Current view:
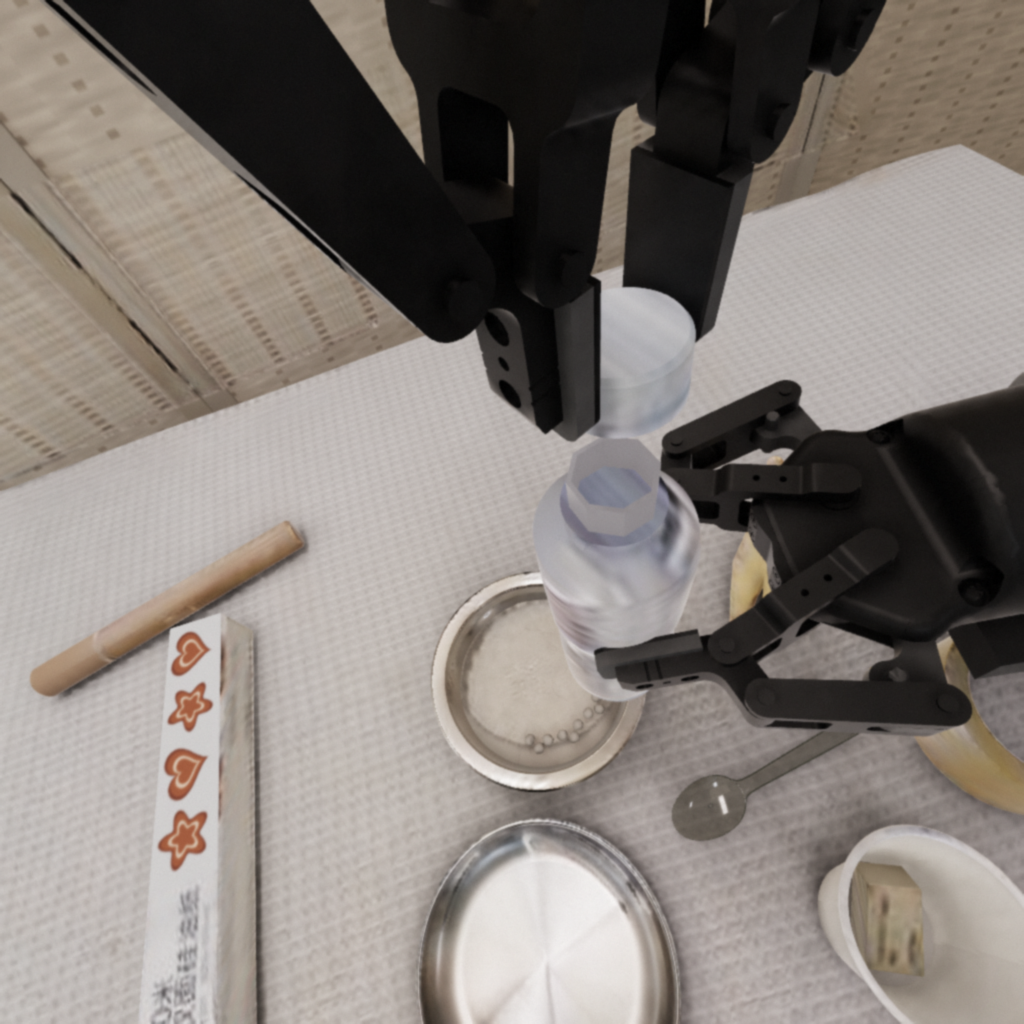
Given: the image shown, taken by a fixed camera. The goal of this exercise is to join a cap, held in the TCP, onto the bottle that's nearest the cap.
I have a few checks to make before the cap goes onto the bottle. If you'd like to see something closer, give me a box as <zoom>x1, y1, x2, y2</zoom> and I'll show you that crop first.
<zoom>540, 290, 810, 560</zoom>
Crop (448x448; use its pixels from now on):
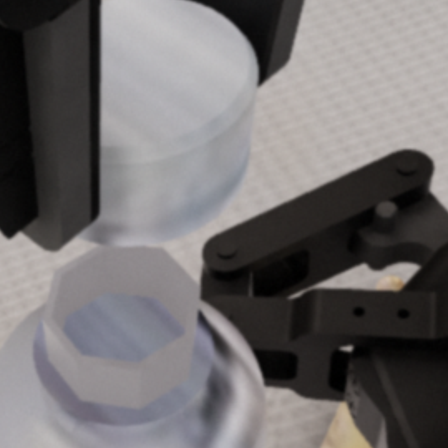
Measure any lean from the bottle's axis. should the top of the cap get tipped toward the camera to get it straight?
yes
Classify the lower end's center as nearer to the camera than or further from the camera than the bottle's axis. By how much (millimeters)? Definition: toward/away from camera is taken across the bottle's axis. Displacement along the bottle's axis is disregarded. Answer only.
Further, 7 mm
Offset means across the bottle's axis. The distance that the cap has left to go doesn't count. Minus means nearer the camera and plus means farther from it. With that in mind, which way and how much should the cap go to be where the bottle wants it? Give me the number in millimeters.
-7 mm
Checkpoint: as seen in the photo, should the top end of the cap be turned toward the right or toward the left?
right
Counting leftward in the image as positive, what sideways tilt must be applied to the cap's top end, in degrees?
-2°
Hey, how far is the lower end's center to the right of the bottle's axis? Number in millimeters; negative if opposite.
2
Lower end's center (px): (133, 162)
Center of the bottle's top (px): (121, 302)
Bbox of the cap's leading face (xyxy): [23, 88, 248, 246]
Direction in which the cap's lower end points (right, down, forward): [0.19, 0.55, 0.81]
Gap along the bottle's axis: 26 mm
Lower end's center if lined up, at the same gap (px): (121, 198)
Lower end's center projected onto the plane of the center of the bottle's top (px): (131, 270)
